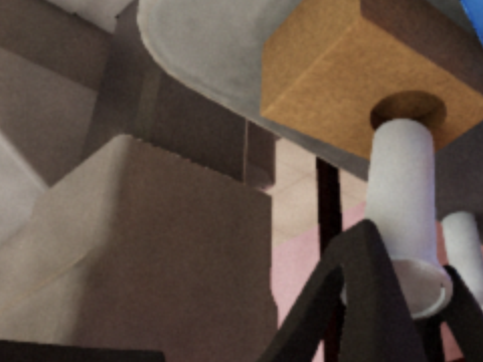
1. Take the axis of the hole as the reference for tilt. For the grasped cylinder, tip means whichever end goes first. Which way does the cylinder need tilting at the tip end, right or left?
Left

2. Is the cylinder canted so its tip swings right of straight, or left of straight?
Right

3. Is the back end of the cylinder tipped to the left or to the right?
left

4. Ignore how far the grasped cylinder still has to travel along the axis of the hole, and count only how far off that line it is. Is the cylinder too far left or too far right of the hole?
left

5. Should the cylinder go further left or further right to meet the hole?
right

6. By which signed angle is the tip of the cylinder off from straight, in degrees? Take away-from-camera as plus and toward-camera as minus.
+14.6°

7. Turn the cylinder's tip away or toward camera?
toward

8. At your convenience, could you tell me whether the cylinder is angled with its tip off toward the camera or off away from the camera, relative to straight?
Away

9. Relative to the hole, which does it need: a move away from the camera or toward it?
toward

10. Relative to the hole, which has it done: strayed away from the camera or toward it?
away
